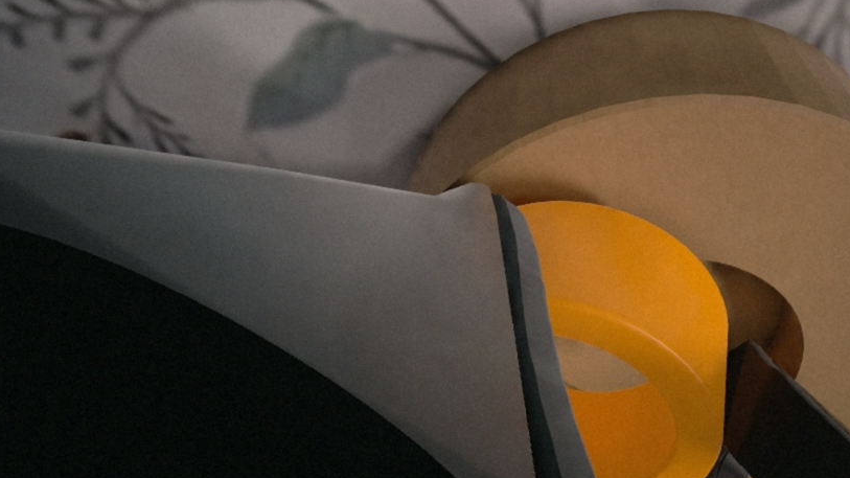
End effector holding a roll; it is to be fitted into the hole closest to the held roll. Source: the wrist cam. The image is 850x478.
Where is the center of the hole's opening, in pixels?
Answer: (662, 365)
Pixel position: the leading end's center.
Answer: (577, 319)
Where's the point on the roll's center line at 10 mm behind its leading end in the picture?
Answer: (563, 374)
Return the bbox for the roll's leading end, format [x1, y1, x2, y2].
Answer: [441, 199, 727, 413]
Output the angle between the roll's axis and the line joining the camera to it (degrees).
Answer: 45
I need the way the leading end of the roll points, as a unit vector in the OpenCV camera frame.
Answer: [0.25, -0.65, 0.72]
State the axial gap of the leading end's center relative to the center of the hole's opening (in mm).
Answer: 5.4
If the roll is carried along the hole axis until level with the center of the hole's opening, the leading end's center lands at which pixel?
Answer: (576, 293)
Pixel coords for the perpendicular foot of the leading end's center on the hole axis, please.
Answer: (667, 392)
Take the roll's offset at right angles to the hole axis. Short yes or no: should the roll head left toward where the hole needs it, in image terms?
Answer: No
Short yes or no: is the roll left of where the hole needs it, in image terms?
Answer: Yes
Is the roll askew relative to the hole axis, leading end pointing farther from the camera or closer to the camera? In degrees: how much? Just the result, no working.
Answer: 0°
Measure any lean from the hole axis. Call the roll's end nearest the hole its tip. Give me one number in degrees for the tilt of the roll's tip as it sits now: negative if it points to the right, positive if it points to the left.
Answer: -12°
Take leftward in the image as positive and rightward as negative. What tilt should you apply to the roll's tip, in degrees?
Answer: 12°
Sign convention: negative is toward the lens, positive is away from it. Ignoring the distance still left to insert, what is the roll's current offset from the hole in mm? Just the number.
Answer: -16.2
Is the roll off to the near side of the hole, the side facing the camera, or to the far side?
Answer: near
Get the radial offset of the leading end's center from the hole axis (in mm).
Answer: 19.6
